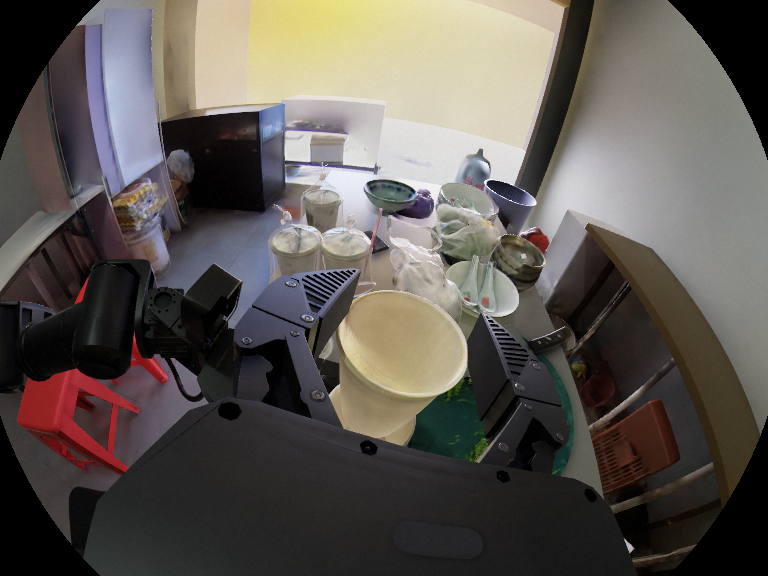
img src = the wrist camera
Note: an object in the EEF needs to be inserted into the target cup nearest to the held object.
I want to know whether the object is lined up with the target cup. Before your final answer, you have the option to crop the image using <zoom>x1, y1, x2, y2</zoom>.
<zoom>280, 270, 500, 490</zoom>
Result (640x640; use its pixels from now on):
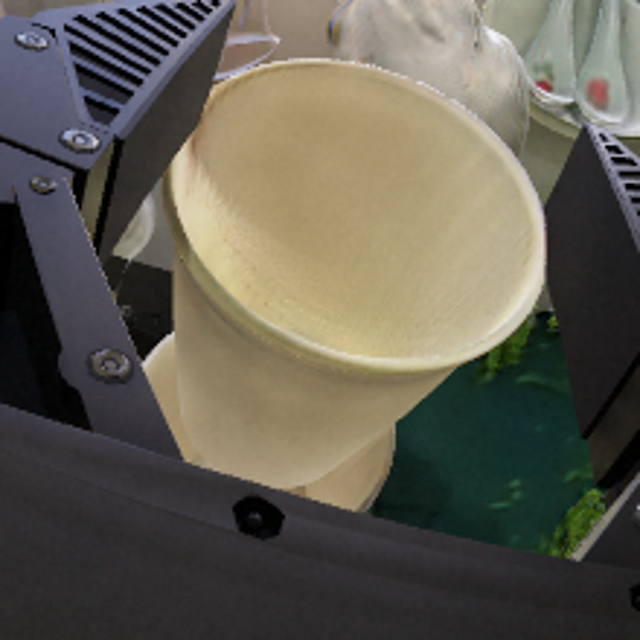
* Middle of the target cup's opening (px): (261, 422)
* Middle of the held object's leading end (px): (269, 406)
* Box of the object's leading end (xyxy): [179, 330, 356, 489]
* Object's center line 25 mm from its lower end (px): (287, 368)
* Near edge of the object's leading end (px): (247, 486)
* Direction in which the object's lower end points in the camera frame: [-0.22, 0.76, 0.62]
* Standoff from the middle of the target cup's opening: 3.9 mm
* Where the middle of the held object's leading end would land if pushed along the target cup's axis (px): (268, 411)
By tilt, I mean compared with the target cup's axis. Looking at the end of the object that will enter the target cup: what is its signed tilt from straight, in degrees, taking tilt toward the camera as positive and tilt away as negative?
5°
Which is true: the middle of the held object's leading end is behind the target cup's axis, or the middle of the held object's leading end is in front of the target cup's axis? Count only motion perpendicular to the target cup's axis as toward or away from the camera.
Behind
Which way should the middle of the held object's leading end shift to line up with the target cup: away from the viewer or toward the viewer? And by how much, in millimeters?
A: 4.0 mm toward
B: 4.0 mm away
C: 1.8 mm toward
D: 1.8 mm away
A
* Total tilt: 6 degrees
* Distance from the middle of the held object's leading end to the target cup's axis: 4.1 mm
